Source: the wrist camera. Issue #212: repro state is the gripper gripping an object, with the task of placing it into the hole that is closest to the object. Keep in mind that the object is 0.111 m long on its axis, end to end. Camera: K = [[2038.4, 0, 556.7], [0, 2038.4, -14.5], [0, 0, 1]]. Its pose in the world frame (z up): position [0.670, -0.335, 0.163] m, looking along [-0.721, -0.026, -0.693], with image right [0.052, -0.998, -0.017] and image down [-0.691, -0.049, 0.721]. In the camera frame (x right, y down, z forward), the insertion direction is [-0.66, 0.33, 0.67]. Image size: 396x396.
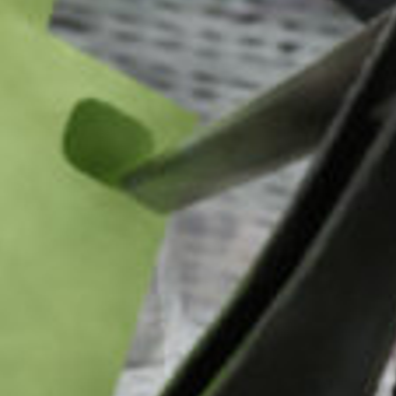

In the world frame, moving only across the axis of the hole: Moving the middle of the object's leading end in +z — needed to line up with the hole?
no
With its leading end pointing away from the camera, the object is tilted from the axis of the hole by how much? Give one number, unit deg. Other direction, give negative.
-14
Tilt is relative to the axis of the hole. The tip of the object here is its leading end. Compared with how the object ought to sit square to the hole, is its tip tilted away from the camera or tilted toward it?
Toward it
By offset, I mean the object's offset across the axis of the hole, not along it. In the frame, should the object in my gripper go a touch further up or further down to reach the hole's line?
up
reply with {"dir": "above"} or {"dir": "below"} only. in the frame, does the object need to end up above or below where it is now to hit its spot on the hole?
{"dir": "above"}
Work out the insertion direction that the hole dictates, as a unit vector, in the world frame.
[-0.75, 0.63, -0.21]
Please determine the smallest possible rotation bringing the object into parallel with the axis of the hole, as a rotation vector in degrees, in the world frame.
[-8, -7, 8]
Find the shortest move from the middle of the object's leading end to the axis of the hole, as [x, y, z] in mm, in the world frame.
[2.7, 1.7, -4.5]
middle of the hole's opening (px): x=109, y=145
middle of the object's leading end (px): x=144, y=196
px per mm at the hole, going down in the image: 11.7
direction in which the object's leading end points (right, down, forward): [-0.78, 0.40, 0.47]
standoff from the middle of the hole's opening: 3 mm
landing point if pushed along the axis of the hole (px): x=123, y=207
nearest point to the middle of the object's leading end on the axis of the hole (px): x=130, y=133
